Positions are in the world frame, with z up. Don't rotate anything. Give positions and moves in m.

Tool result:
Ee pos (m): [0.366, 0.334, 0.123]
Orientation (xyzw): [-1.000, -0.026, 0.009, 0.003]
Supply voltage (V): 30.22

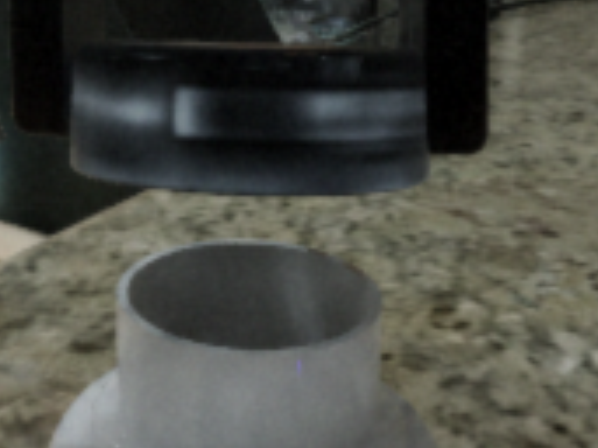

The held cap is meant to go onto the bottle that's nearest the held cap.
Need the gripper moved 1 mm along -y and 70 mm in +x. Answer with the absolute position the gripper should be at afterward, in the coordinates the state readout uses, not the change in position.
[0.436, 0.333, 0.123]
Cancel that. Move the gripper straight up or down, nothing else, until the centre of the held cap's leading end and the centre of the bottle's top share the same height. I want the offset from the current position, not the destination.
[0.000, 0.000, -0.016]
